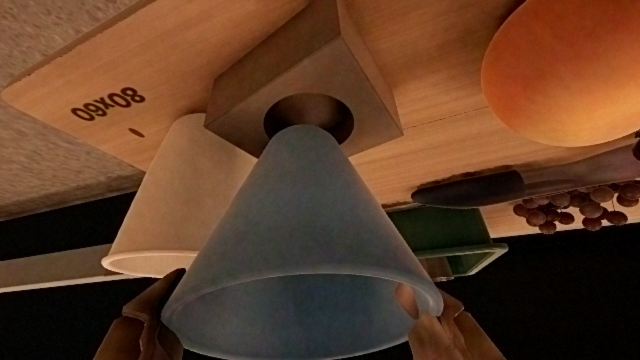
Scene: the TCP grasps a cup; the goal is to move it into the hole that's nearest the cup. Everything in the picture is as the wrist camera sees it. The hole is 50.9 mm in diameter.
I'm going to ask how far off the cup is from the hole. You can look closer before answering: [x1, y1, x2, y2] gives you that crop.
[150, 10, 500, 360]
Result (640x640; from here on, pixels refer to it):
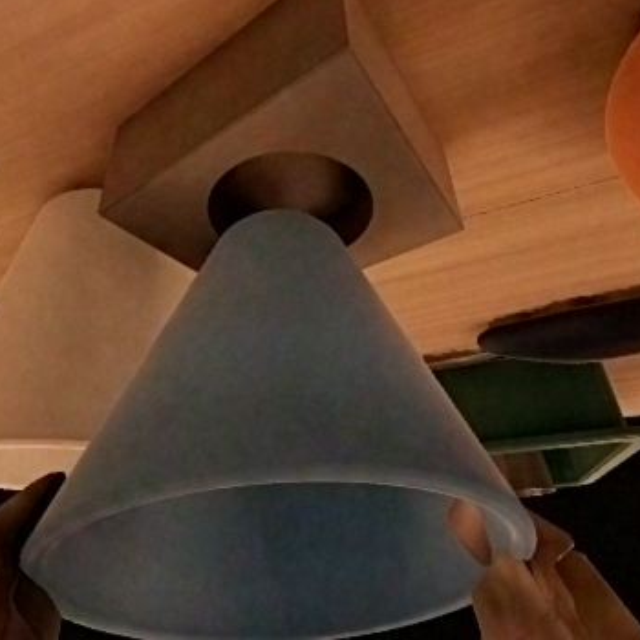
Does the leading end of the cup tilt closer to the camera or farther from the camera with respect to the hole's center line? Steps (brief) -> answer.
If it were straight, the cup would be seen about 55° from end-on
It's seen about 37° from end-on
Its tail end leans 55 - 37 = 18° closer to the camera, so its leading end points farther from the camera
Answer: farther
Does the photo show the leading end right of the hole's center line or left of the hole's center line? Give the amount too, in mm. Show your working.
Leading end at [280, 264], hole at [291, 215]
Gap along the axis ≈ 10.2 mm
Pushed straight in, it lands at [280, 238]
Its miss has a component of 11.5 px left
Scale that way ≈ 3.12 px/mm
Offset = 11.5 / 3.12 = 3.7 mm
Answer: 3.7 mm left
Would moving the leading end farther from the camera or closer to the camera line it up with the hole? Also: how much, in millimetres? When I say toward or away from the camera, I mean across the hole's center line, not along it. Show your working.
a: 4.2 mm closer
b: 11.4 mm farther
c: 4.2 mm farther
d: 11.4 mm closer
Leading end at [280, 264], hole at [291, 215]
Gap along the axis ≈ 10.2 mm
Pushed straight in, it lands at [280, 238]
Its miss has a component of 22.9 px farther from the camera
Scale that way ≈ 2.0 px/mm
Offset = 22.9 / 2.0 = 11.4 mm
Answer: d
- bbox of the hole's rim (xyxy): [207, 151, 373, 262]
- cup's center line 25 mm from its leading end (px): [282, 318]
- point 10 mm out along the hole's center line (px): [292, 241]
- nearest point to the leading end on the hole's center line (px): [292, 242]
